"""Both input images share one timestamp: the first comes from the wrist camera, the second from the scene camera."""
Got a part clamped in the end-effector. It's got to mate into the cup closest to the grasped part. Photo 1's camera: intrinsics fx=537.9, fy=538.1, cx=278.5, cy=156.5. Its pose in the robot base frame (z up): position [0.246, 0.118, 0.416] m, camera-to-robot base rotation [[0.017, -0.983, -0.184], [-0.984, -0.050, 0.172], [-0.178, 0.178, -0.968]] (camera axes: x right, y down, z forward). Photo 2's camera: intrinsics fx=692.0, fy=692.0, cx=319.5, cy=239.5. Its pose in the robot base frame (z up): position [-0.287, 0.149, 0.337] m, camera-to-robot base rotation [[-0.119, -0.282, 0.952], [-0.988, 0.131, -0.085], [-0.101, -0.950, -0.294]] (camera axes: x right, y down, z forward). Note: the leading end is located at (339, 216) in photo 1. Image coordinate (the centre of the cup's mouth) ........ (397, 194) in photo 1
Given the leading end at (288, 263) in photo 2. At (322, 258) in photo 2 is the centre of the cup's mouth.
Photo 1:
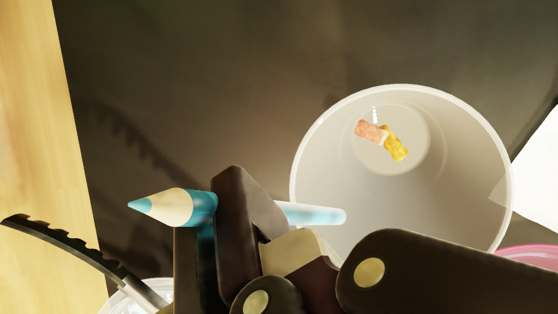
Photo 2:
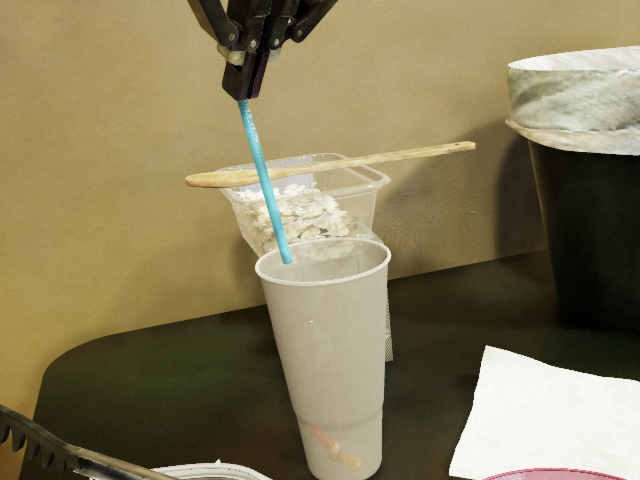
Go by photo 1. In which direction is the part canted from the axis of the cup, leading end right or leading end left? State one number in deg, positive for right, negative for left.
9
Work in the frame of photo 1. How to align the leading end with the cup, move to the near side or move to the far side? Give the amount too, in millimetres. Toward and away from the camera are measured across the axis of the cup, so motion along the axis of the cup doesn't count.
11.7 mm to the near side
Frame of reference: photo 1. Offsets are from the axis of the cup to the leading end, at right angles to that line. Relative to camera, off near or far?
Far
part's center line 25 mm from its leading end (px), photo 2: (278, 229)
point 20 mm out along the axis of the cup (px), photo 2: (319, 231)
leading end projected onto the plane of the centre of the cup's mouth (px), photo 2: (288, 267)
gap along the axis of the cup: 2.9 mm
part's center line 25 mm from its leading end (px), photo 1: (327, 216)
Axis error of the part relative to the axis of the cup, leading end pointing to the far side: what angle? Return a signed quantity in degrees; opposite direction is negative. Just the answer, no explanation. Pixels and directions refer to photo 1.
17
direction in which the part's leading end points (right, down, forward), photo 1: [0.31, 0.12, 0.95]
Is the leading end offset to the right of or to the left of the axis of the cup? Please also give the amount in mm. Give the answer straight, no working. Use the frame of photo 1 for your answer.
25.4 mm left
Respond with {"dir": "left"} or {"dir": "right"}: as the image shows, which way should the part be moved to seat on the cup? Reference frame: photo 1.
{"dir": "right"}
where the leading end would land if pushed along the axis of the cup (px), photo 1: (339, 214)
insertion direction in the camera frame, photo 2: [0.10, 0.95, 0.29]
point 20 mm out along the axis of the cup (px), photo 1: (399, 206)
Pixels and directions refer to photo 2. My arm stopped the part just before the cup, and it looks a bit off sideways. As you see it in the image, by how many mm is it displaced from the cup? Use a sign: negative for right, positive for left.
+24.8 mm
